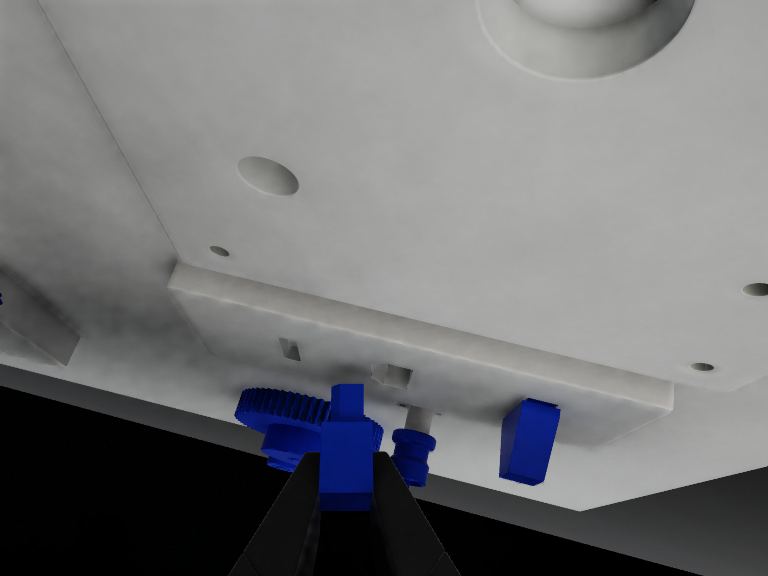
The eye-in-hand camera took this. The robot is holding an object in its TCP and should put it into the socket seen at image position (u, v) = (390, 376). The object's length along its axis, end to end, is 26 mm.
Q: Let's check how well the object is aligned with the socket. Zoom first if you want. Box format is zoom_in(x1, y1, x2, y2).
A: zoom_in(250, 280, 490, 520)
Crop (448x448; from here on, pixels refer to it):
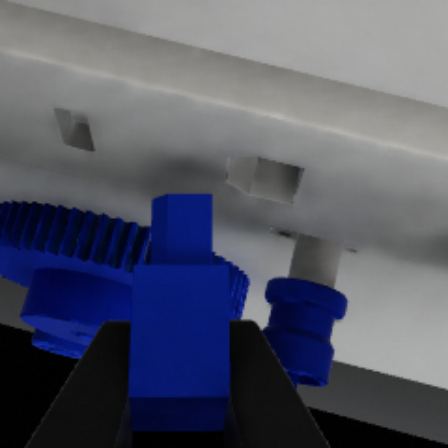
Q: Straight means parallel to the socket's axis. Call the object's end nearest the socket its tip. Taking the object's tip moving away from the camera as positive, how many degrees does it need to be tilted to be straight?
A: -6.7°
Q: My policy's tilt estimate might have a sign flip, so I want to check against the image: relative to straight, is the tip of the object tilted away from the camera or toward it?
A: The tip is tilted away from the camera.
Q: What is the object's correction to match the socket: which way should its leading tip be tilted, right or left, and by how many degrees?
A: Right, 13.8 degrees
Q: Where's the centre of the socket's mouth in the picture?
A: (262, 179)
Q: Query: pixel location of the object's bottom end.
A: (181, 215)
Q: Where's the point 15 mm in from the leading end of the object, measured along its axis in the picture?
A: (179, 325)
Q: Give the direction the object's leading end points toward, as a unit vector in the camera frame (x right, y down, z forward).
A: [-0.02, -0.86, 0.51]
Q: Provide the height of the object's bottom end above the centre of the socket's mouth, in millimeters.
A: 7.7
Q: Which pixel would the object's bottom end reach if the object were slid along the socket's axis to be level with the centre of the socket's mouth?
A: (195, 163)
